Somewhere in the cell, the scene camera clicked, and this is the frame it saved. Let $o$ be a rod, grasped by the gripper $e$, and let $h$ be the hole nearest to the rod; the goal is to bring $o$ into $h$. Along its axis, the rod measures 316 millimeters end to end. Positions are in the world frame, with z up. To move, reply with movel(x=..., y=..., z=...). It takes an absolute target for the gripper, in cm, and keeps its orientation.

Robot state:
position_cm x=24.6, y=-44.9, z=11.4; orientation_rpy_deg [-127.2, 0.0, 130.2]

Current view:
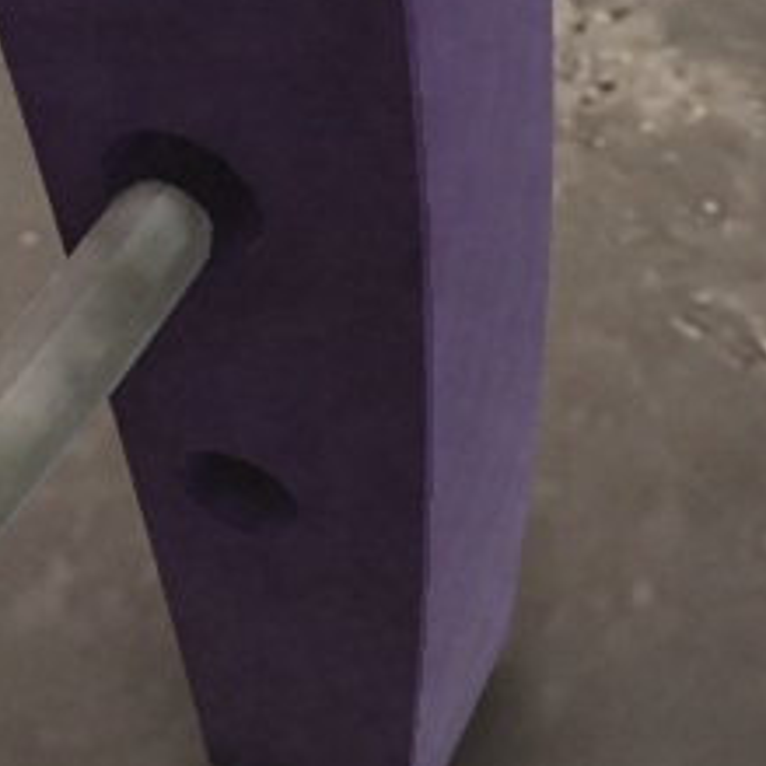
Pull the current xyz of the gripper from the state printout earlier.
x=24.6, y=-44.9, z=11.4
